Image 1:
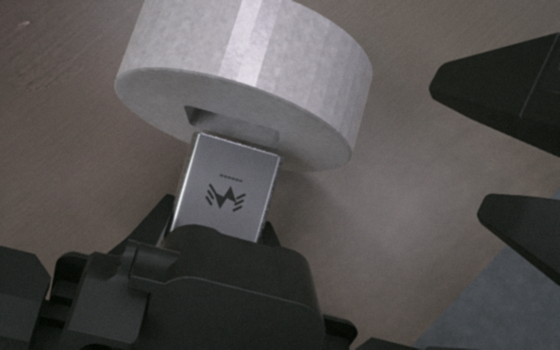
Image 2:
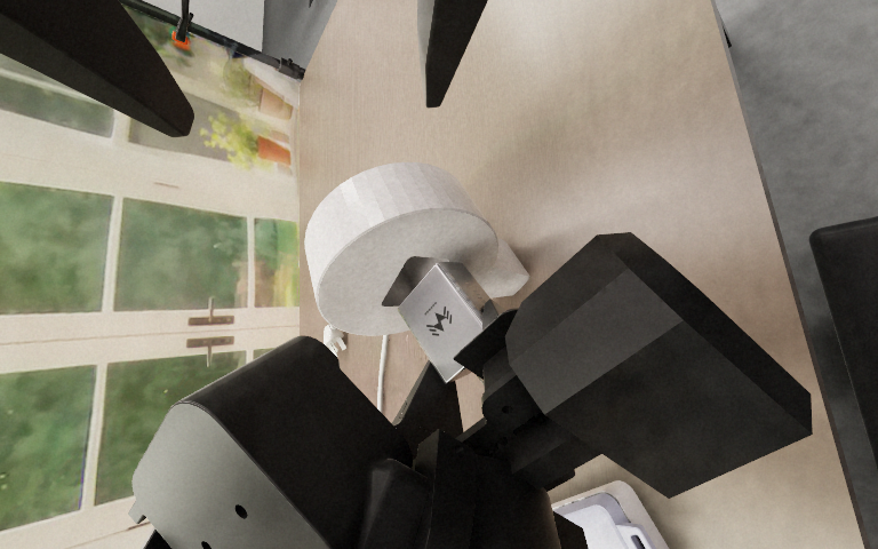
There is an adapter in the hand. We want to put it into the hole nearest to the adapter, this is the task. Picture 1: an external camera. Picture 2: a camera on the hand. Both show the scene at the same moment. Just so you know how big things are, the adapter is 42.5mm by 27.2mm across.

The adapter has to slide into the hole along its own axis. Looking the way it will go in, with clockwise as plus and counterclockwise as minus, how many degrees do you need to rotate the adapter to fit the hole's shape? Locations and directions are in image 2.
-12°
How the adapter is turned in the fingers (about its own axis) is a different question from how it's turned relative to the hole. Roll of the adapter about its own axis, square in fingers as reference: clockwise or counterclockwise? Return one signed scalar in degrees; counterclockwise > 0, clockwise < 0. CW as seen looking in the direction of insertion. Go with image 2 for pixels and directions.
1
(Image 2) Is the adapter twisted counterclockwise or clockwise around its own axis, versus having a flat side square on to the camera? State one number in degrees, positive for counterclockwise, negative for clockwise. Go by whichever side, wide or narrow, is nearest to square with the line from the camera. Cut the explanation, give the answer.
30
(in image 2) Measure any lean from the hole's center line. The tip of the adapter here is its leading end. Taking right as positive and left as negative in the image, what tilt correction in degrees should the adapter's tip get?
10°
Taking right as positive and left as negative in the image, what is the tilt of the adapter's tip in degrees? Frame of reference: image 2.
-10°
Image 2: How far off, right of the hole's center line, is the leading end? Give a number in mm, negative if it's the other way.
7.4
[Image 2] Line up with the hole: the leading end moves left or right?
left
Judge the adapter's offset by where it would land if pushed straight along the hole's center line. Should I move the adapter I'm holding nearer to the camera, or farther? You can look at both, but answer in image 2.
I should move it nearer.
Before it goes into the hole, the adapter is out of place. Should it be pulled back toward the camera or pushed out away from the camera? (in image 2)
Pulled back
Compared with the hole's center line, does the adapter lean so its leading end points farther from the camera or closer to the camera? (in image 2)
closer
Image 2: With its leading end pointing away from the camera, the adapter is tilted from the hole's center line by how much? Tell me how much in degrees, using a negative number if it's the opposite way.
-10
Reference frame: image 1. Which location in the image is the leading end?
[237, 143]
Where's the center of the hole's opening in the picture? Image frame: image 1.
[232, 127]
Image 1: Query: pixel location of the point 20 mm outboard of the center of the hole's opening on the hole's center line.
[220, 168]
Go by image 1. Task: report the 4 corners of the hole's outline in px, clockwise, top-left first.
[182, 103], [279, 130], [278, 149], [189, 125]
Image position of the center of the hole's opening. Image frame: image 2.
[414, 283]
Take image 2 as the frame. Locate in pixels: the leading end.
[429, 285]
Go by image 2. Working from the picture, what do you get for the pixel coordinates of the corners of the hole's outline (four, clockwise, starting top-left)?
[409, 255], [451, 259], [419, 305], [379, 306]
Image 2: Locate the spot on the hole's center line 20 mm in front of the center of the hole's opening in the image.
[426, 310]
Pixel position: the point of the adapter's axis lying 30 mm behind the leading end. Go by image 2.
[458, 326]
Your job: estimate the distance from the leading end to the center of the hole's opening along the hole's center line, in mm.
4.9 mm
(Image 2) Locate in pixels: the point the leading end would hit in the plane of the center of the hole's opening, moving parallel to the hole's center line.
[426, 279]
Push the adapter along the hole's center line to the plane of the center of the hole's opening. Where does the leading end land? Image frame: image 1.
[240, 134]
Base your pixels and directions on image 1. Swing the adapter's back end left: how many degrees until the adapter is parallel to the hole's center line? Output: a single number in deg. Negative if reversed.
1
